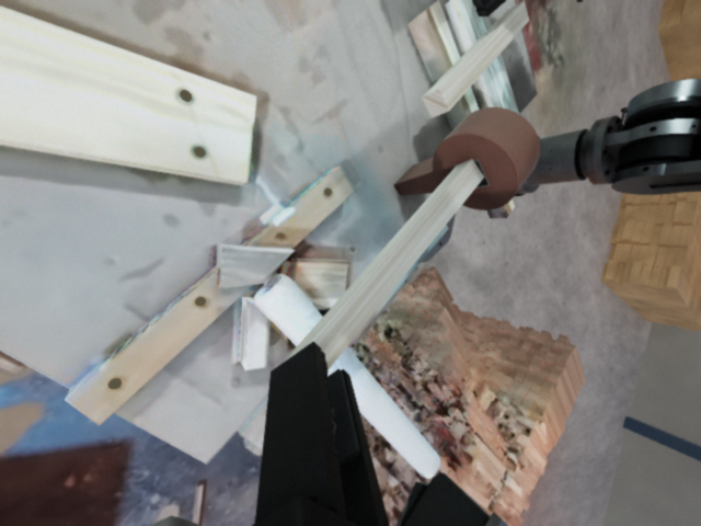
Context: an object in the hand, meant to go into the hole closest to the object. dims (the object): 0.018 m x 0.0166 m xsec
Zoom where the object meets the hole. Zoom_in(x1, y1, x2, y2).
zoom_in(390, 120, 500, 230)
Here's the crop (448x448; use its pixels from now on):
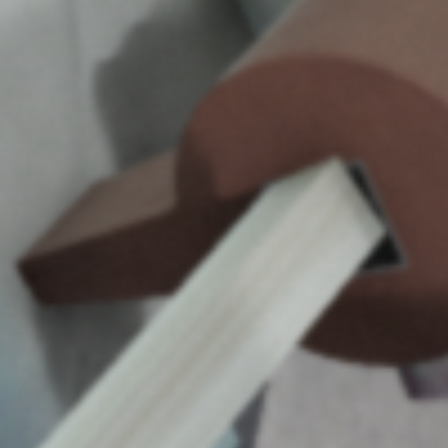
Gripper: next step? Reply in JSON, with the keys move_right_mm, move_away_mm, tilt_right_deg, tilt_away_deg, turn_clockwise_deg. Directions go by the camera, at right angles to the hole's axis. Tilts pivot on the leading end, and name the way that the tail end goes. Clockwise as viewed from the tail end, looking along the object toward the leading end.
{"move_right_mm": 3.0, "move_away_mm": 2.6, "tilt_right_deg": 0, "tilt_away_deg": 0, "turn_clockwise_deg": 10}
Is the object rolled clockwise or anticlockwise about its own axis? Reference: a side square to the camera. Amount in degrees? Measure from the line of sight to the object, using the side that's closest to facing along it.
clockwise, 23°
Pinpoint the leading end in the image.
(327, 208)
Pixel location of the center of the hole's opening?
(333, 224)
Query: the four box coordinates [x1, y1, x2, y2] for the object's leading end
[269, 154, 387, 257]
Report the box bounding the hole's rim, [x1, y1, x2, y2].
[266, 165, 402, 278]
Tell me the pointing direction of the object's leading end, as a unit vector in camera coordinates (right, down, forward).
[0.64, -0.70, 0.33]
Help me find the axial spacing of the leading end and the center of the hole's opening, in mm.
0 mm
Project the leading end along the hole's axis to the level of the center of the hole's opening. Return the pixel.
(328, 207)
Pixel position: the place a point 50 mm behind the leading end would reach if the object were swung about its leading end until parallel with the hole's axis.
(187, 373)
